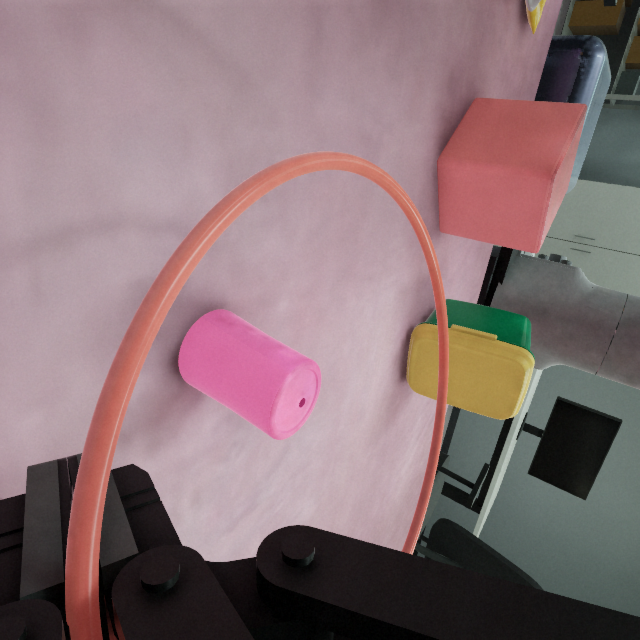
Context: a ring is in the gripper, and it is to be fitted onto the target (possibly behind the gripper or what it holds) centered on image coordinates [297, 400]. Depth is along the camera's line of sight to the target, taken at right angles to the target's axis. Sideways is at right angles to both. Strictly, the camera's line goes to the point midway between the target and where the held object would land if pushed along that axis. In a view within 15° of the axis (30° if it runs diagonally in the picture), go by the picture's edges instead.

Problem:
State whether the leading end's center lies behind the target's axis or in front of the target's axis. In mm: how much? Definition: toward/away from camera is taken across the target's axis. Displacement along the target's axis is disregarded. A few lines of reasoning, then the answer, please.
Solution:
Leading end at (346, 437), target at (297, 400)
Gap along the axis ≈ 24.3 mm
Pushed straight on, it lands at (277, 400)
Its miss has a component of 17.9 px toward the viewer
Scale that way ≈ 1.56 px/mm
Offset = 17.9 / 1.56 = 11.5 mm
=> 11.5 mm in front
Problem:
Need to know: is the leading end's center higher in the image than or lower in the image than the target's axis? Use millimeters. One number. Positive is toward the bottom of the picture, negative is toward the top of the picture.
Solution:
2.9
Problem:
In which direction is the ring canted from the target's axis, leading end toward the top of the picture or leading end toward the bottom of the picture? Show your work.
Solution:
Leading end at (346, 437)
10 mm back along its center line: (379, 446)
If it were straight, that would be at (378, 454)
The difference has a component of 7.3 px toward the top of the picture
At about 3.96 px/mm, that's 7.3 / 3.96 = 1.8 mm
Its back end leans asin(1.8 / 10) = 10° that way, so its leading end points toward the bottom of the picture
=> down
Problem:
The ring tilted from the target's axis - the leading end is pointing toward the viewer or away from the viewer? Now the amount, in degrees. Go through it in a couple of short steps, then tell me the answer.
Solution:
Leading end at (346, 437)
10 mm back along its center line: (379, 446)
If it were straight, that would be at (378, 454)
The difference has a component of 1.6 px toward the viewer
At about 1.08 px/mm, that's 1.6 / 1.08 = 1.5 mm
Its back end leans asin(1.5 / 10) = 9° that way, so its leading end points away from the viewer
=> 9 degrees away
